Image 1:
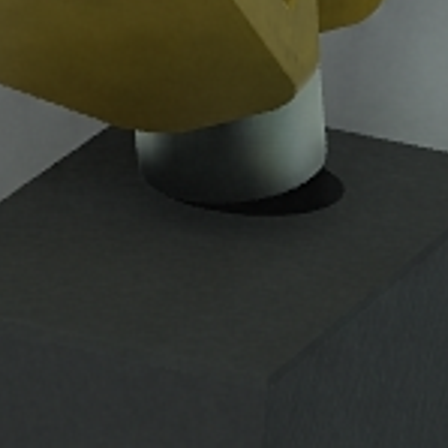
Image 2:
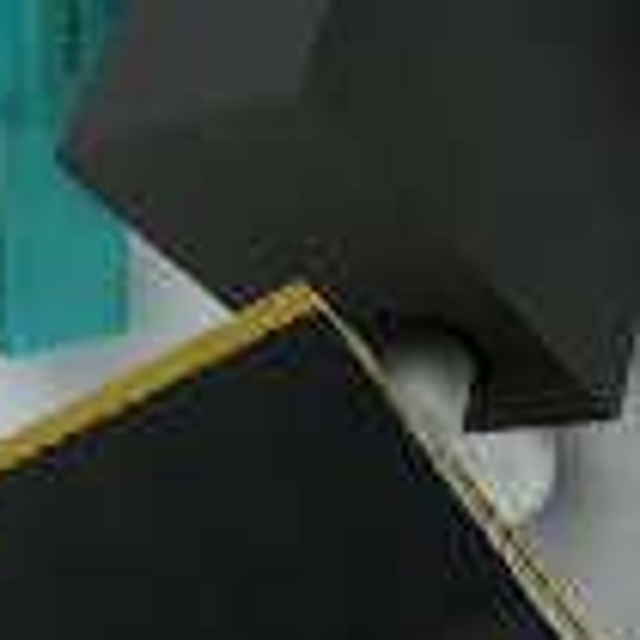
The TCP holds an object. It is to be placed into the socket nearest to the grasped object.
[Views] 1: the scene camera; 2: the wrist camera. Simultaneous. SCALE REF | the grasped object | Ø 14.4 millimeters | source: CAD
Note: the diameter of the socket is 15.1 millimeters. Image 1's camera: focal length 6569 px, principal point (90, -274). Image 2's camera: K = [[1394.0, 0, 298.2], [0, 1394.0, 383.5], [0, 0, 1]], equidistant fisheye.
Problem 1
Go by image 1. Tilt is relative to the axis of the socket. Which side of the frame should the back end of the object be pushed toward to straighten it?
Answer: Right
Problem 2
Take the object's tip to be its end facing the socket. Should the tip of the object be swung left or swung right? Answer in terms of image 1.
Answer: It should be swung left.
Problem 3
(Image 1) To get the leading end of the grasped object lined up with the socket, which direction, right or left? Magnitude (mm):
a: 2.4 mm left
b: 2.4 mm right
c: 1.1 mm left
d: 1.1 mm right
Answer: d
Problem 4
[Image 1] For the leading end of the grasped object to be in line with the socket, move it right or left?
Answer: Right
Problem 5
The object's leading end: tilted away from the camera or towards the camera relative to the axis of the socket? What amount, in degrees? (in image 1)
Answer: 5 degrees away
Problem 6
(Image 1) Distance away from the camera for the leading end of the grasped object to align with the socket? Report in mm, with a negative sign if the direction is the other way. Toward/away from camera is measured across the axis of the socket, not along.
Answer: 2.6
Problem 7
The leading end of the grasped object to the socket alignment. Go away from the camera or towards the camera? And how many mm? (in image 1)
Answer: 2.6 mm away
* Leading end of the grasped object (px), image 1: (233, 167)
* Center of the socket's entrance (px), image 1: (246, 182)
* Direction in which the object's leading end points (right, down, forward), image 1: [0.09, 0.94, 0.34]
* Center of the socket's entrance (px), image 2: (423, 355)
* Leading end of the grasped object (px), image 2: (404, 358)
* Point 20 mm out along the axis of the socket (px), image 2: (374, 532)
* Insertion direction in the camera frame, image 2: [0.28, -0.86, 0.44]
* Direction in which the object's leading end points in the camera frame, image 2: [0.27, -0.76, 0.59]
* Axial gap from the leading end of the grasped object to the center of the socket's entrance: 2.0 mm
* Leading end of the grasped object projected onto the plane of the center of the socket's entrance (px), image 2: (409, 341)
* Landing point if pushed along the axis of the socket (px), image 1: (231, 192)
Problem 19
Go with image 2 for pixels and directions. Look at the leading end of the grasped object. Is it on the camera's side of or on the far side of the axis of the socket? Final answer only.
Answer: Camera's side
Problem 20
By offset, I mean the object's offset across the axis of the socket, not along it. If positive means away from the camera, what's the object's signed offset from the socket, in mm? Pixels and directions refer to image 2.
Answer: -2.2 mm
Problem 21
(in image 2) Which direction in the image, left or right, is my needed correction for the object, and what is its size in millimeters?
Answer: Right, 1.8 mm
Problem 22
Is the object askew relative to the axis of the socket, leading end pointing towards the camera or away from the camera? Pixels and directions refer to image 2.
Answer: Away
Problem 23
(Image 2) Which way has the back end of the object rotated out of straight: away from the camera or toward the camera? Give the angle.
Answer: Toward the camera, 10°
